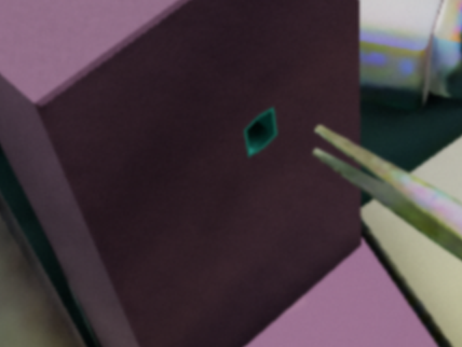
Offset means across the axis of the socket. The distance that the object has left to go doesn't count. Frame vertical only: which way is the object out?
Toward the top

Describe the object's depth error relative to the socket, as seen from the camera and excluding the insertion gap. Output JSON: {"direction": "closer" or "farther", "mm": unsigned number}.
{"direction": "closer", "mm": 3.9}

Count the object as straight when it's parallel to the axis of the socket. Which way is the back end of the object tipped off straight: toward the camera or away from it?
The back end is tipped away from the camera.

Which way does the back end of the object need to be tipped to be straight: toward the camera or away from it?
The back end needs to be tipped toward the camera.

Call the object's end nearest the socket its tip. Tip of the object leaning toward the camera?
Yes

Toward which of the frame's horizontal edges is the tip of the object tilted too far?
Toward the bottom edge

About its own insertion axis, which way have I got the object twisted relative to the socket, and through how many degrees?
Clockwise, through 12 degrees.
